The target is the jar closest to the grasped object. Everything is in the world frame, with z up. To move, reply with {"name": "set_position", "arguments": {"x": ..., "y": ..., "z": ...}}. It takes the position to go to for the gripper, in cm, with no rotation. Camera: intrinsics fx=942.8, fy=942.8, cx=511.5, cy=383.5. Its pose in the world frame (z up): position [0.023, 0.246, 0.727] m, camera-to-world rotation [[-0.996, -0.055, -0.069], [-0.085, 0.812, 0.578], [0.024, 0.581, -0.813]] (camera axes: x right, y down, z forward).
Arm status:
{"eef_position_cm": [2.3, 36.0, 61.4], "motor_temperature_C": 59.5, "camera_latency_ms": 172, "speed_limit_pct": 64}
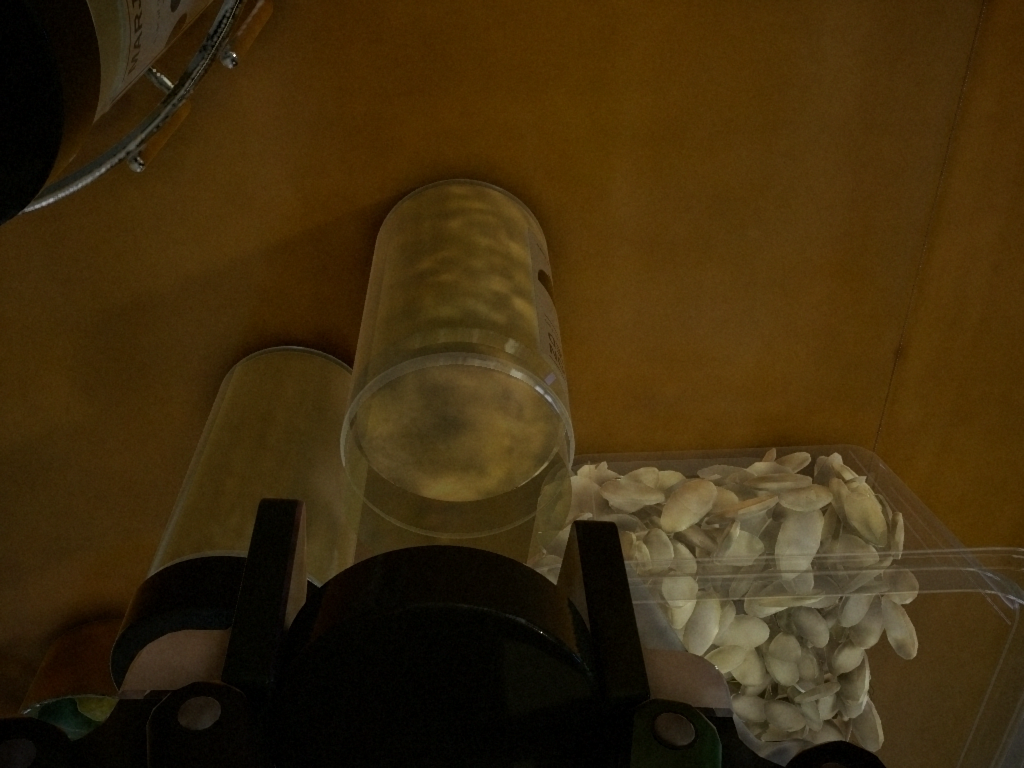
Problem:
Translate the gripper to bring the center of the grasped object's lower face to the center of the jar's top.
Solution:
{"name": "set_position", "arguments": {"x": 2.1, "y": 35.7, "z": 58.1}}

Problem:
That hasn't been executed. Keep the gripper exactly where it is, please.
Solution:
{"name": "set_position", "arguments": {"x": 2.3, "y": 36.0, "z": 61.4}}
